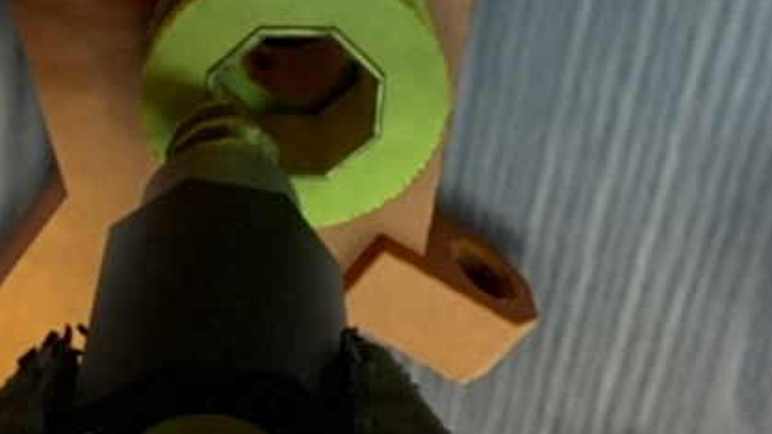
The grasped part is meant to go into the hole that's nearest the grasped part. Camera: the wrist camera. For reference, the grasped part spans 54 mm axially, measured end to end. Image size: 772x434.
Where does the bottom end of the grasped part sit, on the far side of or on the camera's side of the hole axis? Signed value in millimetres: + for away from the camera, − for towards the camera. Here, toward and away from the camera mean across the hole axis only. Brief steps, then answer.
Leading end at (223, 145), hole at (294, 106)
Gap along the axis ≈ 2.2 mm
Pushed straight in, it lands at (223, 134)
Its miss has a component of 25.2 px away from the camera
Scale that way ≈ 7.74 px/mm
Offset = 25.2 / 7.74 = 3.3 mm
So: 3.3
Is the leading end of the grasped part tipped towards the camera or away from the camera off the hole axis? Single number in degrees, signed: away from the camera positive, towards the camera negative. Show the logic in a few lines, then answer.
Leading end at (223, 145)
30 mm back along its center line: (216, 299)
If it were straight, that would be at (220, 331)
The difference has a component of 30.2 px towards the camera
At about 9.03 px/mm, that's 30.2 / 9.03 = 3.3 mm
Its rear end leans asin(3.3 / 30) = 6° that way, so its leading end points away from the camera
So: 6
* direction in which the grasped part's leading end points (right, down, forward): [0.01, -0.33, 0.94]
